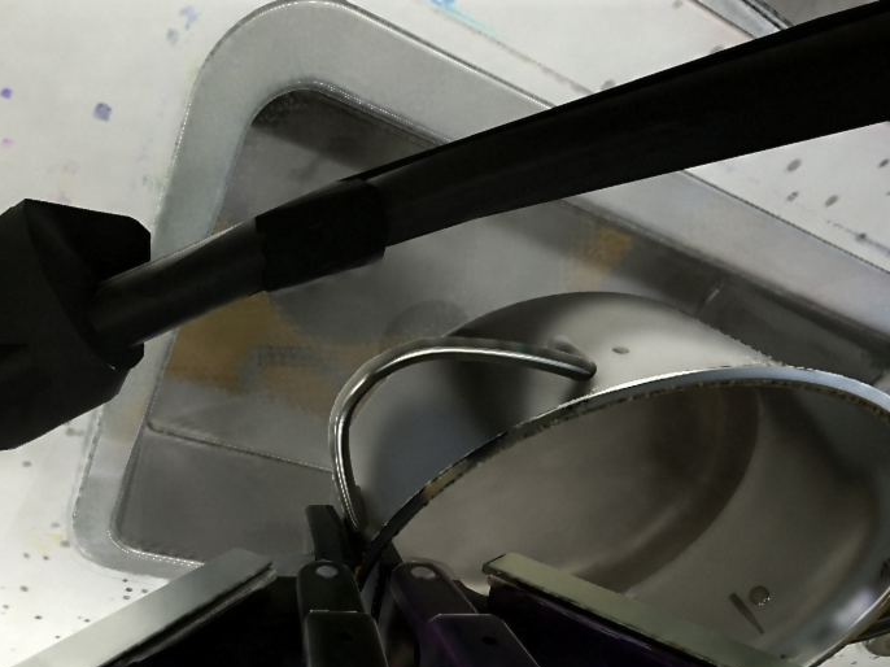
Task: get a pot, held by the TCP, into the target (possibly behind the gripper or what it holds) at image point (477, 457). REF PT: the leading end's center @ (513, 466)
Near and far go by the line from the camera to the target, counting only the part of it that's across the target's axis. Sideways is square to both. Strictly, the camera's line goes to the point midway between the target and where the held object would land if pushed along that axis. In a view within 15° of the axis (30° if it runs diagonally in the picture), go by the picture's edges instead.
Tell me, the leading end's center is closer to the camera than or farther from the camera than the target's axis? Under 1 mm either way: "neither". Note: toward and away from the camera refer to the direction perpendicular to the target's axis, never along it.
Closer

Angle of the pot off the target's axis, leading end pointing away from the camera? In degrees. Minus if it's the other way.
6

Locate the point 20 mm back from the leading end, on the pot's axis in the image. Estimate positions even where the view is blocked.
(539, 506)

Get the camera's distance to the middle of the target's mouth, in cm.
23.0 cm

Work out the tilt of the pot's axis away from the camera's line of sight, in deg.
43

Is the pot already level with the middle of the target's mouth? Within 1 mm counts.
No

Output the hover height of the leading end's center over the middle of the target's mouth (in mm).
17

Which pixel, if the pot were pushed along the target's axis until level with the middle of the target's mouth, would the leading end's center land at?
(492, 433)
